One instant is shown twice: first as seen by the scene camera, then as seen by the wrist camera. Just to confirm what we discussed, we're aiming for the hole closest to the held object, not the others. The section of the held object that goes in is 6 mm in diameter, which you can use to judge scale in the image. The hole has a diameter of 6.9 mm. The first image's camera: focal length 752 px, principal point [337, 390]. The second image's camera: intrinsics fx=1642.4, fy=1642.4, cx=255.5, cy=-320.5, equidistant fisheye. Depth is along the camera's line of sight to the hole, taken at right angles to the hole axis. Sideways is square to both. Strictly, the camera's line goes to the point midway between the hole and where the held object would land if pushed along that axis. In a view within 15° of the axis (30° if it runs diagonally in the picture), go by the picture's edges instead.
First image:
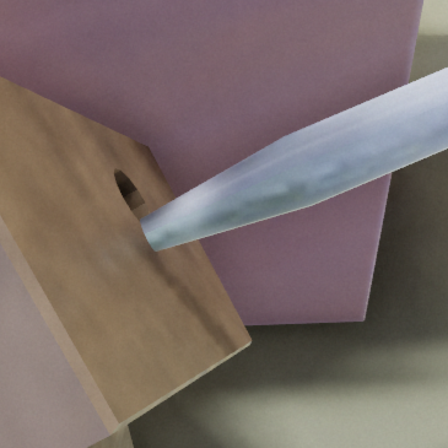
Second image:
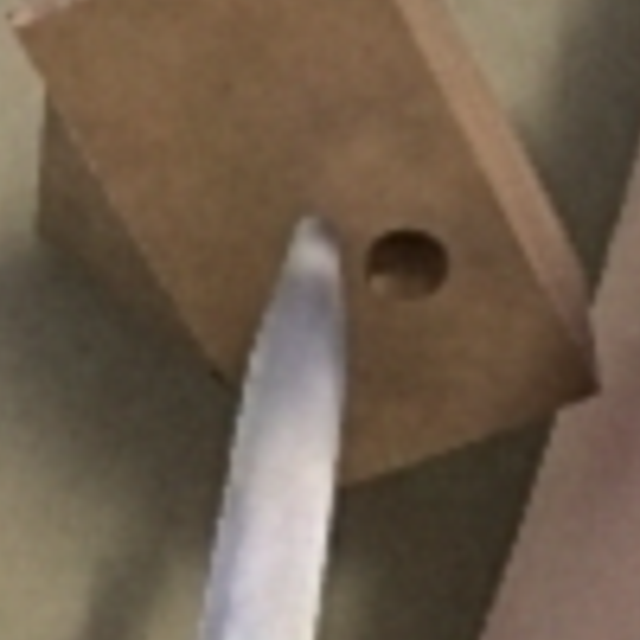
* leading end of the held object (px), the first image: [148, 235]
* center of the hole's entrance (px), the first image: [134, 200]
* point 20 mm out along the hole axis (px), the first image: [311, 100]
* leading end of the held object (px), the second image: [316, 233]
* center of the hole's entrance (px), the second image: [406, 265]
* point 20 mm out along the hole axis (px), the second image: [402, 423]
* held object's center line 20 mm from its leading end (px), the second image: [293, 417]
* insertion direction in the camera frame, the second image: [0.09, -0.21, 0.97]
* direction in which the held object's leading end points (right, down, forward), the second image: [0.11, -0.33, 0.94]
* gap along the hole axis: 1 mm
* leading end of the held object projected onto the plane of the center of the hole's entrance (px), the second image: [317, 225]
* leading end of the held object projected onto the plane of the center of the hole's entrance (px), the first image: [138, 241]

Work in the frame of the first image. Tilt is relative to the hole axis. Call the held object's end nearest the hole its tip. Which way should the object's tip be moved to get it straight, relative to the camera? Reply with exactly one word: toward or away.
away

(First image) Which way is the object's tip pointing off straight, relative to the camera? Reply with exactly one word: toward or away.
toward

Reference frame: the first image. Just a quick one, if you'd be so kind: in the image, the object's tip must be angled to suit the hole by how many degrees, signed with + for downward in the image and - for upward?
+5°

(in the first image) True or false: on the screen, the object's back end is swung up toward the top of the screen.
False

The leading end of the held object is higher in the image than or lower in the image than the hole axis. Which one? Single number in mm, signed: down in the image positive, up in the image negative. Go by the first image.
3

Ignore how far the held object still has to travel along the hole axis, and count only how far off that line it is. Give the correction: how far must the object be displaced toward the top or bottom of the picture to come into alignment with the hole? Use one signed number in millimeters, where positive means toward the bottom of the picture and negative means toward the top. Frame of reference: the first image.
-3 mm

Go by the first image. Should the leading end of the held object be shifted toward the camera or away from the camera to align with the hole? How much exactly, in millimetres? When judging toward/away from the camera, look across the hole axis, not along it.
7 mm away

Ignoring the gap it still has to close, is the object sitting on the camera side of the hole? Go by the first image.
Yes

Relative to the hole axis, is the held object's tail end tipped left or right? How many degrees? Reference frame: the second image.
1° left
